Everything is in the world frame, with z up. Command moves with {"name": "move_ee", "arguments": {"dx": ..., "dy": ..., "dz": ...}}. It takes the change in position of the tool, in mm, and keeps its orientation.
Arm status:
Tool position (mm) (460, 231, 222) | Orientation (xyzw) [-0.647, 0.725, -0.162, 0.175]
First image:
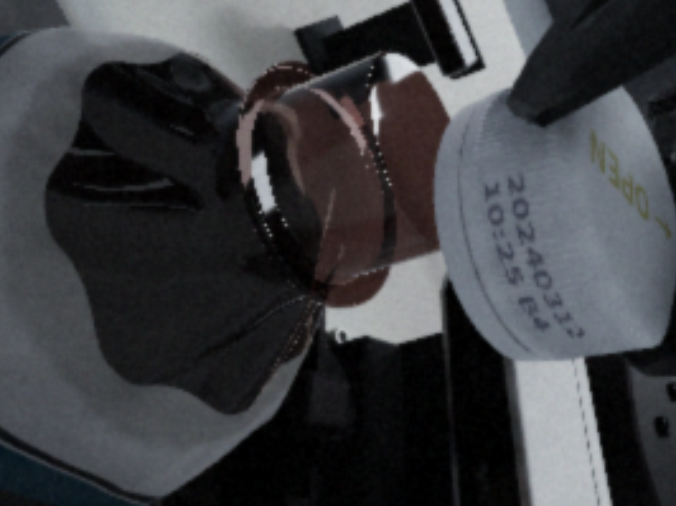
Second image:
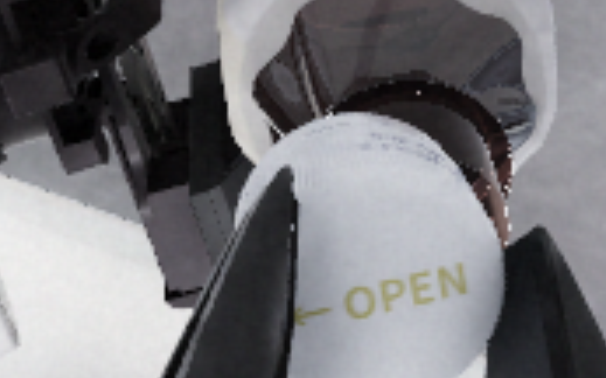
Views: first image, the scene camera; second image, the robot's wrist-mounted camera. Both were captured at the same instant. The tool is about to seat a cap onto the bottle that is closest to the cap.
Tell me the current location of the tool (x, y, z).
(460, 231, 222)
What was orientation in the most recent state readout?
[-0.647, 0.725, -0.162, 0.175]
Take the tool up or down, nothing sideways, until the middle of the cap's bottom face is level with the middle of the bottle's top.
{"name": "move_ee", "arguments": {"dx": 0, "dy": 0, "dz": -7}}
